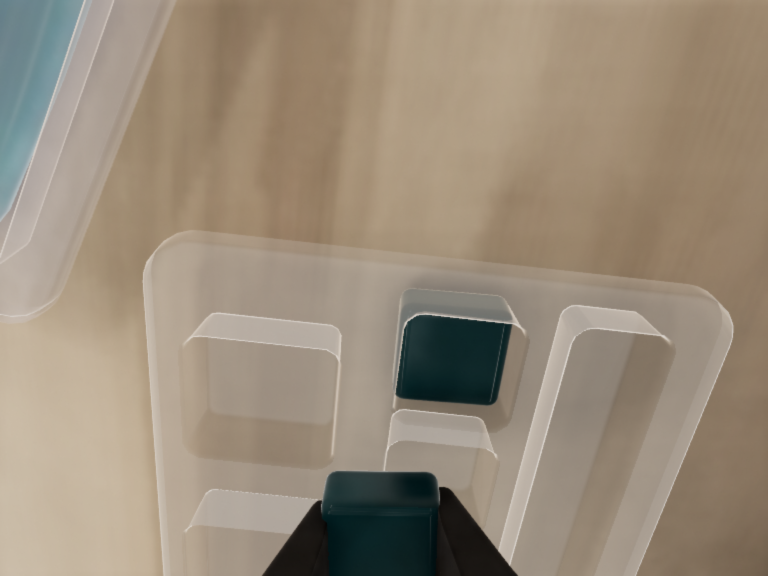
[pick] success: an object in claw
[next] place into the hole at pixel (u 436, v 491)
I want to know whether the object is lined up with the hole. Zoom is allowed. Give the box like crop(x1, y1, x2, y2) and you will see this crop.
crop(90, 166, 500, 576)
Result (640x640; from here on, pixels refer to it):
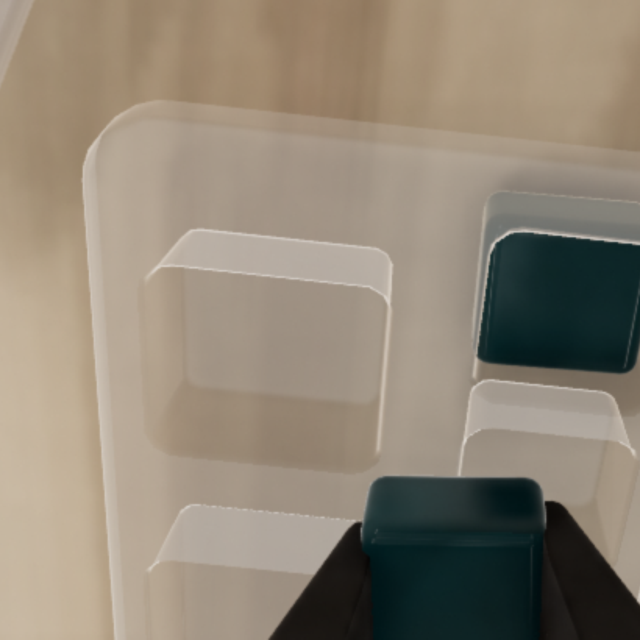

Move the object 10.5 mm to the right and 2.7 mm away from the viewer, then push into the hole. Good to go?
Not yet. Twist the object 7 deg clockwise, as seen from its back end. Then make that move, and guide it straight in.

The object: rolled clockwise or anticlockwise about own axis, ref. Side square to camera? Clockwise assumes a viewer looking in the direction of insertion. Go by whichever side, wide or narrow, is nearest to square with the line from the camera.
Anticlockwise

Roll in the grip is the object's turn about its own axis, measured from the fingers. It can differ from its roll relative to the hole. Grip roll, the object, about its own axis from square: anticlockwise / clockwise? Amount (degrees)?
Anticlockwise, 1 deg

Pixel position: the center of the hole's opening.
(540, 508)

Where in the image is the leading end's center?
(456, 534)

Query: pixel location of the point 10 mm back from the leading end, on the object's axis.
(453, 602)

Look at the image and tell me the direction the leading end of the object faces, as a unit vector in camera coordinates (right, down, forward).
[0.03, -0.40, 0.92]

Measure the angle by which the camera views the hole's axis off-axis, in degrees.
44 deg

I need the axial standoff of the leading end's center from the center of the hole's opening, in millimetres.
7.1 mm

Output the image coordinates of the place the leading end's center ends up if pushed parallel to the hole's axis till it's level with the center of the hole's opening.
(458, 493)
